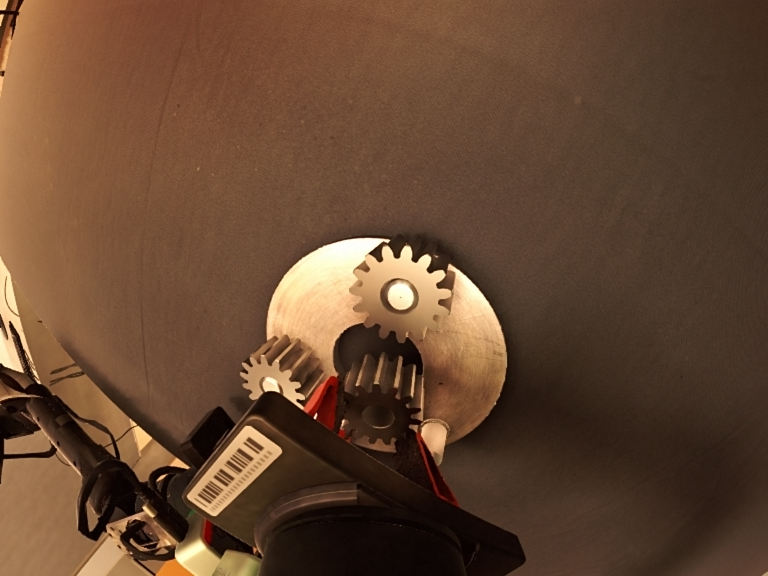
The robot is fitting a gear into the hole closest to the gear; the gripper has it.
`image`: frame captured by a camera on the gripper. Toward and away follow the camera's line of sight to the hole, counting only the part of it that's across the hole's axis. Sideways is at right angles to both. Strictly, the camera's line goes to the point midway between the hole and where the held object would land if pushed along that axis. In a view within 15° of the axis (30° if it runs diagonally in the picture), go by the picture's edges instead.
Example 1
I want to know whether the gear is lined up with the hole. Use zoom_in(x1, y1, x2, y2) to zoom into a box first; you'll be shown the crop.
zoom_in(260, 220, 480, 440)
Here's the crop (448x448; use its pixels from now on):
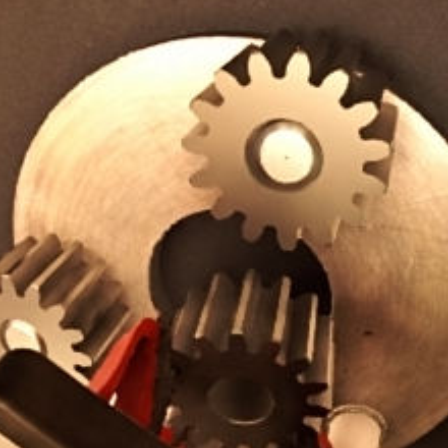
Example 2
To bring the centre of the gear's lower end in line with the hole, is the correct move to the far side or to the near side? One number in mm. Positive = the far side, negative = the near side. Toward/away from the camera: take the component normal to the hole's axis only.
-6.0
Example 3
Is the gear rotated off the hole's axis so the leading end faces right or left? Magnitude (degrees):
7° left
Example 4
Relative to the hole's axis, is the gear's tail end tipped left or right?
Right
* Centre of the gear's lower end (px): (254, 335)
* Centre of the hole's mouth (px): (237, 295)
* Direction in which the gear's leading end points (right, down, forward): [0.13, -0.38, 0.92]
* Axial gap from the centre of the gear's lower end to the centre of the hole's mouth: 4.9 mm
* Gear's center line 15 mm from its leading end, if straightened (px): (239, 370)
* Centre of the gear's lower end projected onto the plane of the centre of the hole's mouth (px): (258, 324)
